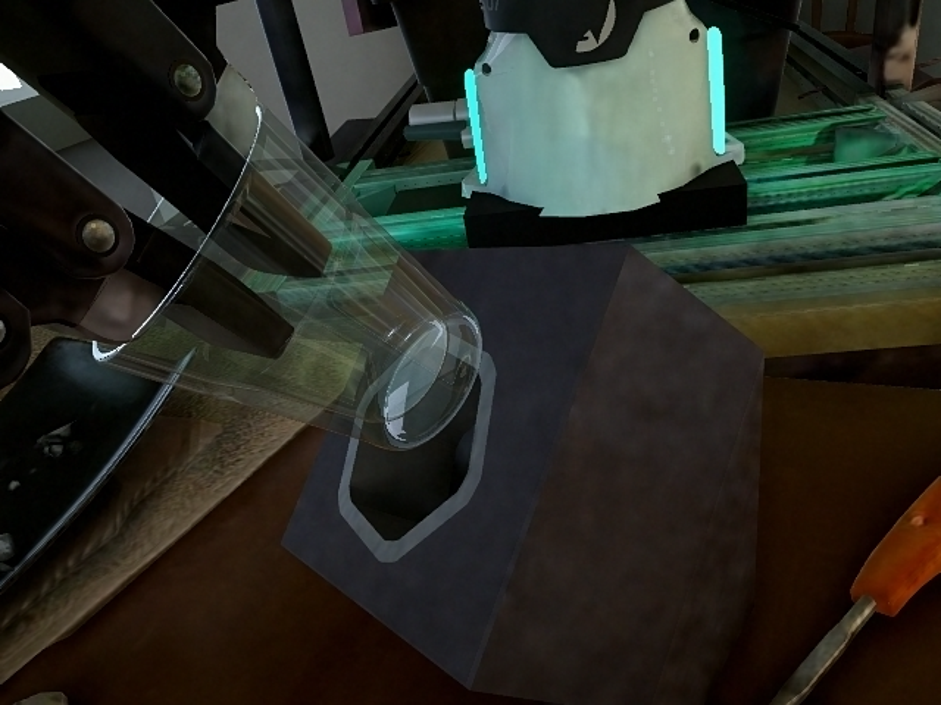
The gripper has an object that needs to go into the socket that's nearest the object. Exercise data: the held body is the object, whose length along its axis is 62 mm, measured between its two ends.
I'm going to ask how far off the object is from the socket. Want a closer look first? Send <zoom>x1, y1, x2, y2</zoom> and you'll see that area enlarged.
<zoom>160, 155, 710, 705</zoom>
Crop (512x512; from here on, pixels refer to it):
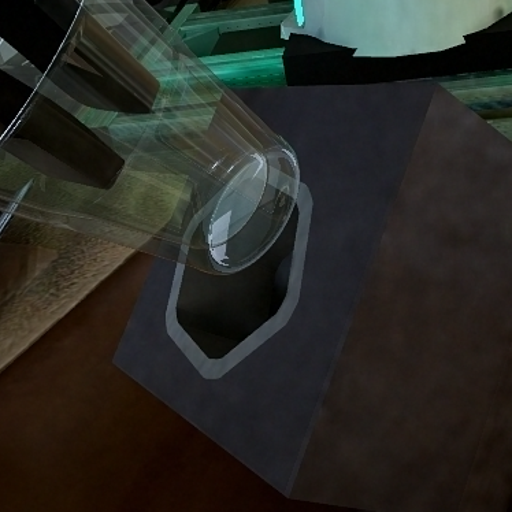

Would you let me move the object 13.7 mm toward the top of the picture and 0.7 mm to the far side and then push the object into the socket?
No. That move goes the wrong way. Tilt the object's back end 5° toward the bottom of the picture, pivoting on its leading end. Shift the object 13.7 mm toward the bottom of the picture and 0.7 mm to the far side. Then slide it straight in.

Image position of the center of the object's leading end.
[249, 208]

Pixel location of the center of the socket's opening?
[233, 263]

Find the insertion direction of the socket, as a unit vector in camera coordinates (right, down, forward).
[0.71, 0.38, 0.59]

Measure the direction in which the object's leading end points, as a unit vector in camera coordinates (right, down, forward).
[0.70, 0.45, 0.56]

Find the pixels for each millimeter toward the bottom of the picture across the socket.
4.2

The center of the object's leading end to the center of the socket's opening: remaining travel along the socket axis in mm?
2.6 mm

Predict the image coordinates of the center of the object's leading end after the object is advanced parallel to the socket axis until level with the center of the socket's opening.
[257, 212]
